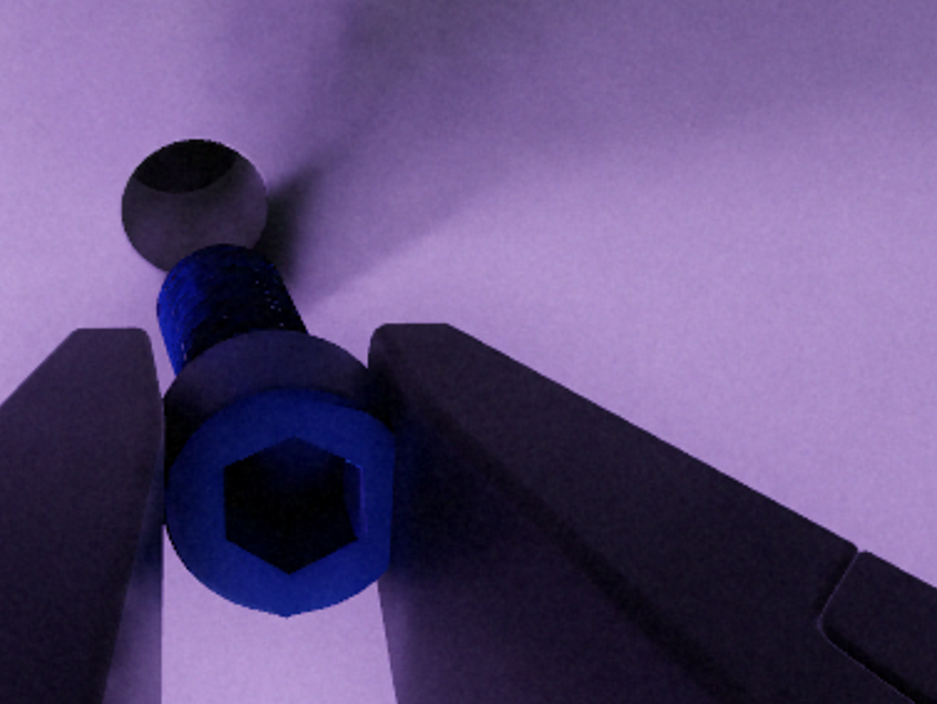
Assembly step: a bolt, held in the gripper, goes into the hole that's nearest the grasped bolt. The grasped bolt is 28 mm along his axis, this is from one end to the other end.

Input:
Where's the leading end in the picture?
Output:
(221, 302)
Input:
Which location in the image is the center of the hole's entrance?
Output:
(194, 209)
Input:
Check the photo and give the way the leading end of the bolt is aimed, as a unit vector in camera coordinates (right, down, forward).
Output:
[-0.02, -0.33, 0.94]
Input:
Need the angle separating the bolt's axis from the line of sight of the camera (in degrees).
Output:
22
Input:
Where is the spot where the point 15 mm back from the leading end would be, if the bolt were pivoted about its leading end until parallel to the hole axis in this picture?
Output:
(245, 414)
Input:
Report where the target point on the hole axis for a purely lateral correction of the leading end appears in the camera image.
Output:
(196, 216)
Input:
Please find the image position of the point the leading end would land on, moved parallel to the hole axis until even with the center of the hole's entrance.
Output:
(219, 294)
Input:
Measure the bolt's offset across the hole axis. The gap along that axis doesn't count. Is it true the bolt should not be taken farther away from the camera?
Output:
Yes
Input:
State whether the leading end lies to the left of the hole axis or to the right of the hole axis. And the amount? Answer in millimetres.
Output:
0.4 mm right
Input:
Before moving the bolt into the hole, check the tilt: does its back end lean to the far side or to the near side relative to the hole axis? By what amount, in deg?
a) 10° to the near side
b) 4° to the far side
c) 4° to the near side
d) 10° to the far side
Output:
c
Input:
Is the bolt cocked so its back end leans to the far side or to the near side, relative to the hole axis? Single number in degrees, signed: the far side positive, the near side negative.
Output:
-4
